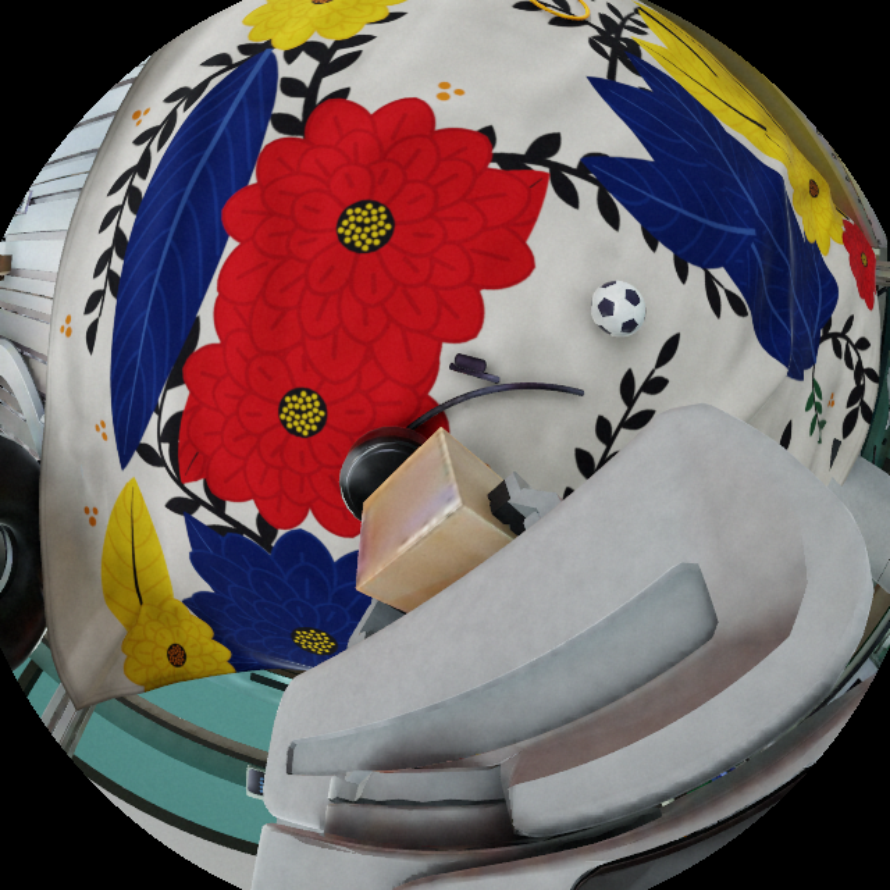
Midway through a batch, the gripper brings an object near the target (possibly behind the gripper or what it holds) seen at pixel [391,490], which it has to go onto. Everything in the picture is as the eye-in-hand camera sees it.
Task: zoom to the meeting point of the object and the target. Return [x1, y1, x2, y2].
[220, 300, 550, 630]
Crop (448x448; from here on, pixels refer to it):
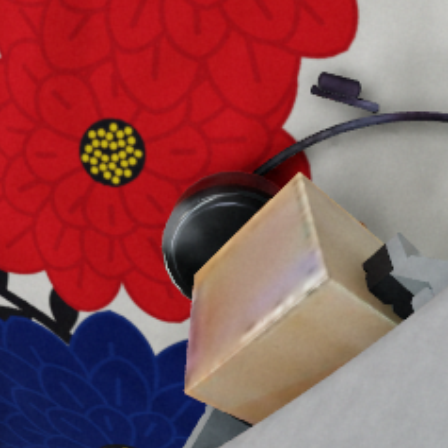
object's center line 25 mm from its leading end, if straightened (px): (306, 303)
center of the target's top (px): (231, 258)

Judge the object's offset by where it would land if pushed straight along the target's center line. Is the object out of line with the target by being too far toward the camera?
Yes

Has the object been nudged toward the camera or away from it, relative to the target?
Toward it
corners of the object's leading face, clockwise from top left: (194, 274), (299, 170), (401, 258), (300, 340)
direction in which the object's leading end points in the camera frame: [-0.13, -0.48, 0.87]

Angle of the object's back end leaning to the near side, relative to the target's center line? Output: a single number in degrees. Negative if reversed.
-8

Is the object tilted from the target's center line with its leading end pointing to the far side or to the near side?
near side

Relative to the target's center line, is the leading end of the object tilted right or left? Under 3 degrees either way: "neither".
neither
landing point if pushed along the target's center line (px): (297, 253)
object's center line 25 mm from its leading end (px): (308, 310)
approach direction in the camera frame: [-0.09, -0.35, 0.93]
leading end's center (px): (300, 267)
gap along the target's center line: 12 mm
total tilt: 8 degrees
